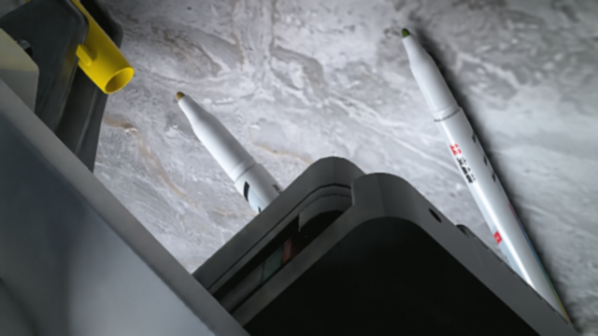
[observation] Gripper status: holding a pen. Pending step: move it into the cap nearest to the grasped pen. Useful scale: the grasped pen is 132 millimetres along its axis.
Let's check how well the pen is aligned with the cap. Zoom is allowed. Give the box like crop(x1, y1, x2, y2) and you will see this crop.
crop(60, 40, 260, 240)
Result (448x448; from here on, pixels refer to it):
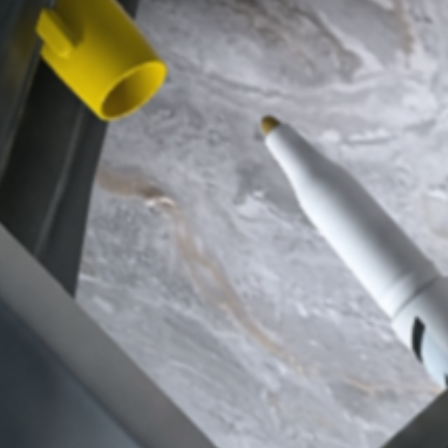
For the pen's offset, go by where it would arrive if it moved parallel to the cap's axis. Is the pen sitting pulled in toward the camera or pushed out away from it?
Pushed out away from the camera, 3.2 mm.
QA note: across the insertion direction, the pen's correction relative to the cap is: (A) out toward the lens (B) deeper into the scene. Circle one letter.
A
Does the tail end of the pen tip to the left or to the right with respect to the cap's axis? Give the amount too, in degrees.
Left, 1°
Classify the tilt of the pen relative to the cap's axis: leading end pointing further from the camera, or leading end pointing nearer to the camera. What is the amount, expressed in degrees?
Further, 1°
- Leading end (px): (263, 117)
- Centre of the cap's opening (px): (133, 91)
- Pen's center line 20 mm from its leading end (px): (359, 230)
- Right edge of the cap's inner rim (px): (161, 67)
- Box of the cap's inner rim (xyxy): [102, 64, 163, 116]
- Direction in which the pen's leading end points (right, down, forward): [-0.65, -0.74, 0.17]
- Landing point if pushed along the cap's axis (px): (201, 47)
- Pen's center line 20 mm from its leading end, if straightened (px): (361, 229)
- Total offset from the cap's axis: 11.0 mm
